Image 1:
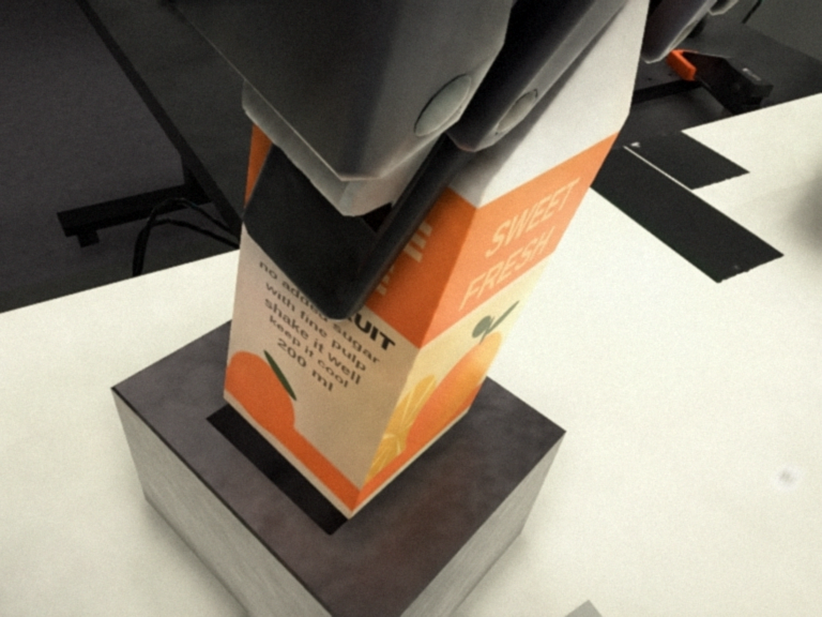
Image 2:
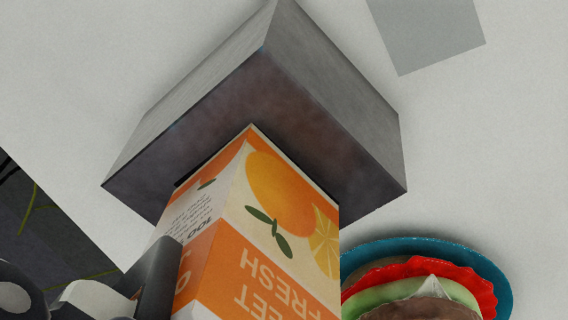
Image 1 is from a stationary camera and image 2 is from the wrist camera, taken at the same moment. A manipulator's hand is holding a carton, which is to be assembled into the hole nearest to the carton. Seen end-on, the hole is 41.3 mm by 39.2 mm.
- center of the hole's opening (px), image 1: (336, 418)
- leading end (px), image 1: (350, 405)
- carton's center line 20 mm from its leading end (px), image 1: (369, 344)
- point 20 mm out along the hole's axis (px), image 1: (339, 357)
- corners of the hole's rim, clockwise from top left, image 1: (205, 418), (341, 328), (460, 417), (329, 537)
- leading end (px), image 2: (255, 198)
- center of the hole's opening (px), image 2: (255, 193)
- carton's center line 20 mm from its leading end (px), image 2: (246, 236)
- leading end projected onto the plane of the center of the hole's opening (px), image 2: (258, 187)
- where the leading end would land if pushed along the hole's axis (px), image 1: (349, 421)
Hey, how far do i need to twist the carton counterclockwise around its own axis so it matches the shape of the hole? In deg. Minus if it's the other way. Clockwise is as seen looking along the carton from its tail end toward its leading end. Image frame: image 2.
-1
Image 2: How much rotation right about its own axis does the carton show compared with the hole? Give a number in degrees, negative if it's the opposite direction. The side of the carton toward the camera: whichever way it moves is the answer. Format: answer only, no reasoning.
-1
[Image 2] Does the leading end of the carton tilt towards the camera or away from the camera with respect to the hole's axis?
away
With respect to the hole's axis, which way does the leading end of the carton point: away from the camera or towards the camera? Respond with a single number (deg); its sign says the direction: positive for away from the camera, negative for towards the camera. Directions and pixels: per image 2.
8
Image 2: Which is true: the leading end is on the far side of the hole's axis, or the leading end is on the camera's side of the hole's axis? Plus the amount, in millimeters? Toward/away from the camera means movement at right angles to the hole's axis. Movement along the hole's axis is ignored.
3.1 mm to the camera's side
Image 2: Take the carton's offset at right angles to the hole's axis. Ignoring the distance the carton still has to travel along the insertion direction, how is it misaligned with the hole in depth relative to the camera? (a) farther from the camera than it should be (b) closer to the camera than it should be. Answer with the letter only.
b
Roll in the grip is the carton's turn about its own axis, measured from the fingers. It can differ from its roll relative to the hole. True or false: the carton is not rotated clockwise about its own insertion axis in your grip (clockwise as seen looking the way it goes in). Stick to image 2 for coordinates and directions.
False
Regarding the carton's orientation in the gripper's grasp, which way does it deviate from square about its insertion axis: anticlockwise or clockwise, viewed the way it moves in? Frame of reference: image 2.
Clockwise
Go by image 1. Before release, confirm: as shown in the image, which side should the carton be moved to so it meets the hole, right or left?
Left
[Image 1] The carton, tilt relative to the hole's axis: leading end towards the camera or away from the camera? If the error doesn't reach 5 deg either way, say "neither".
neither
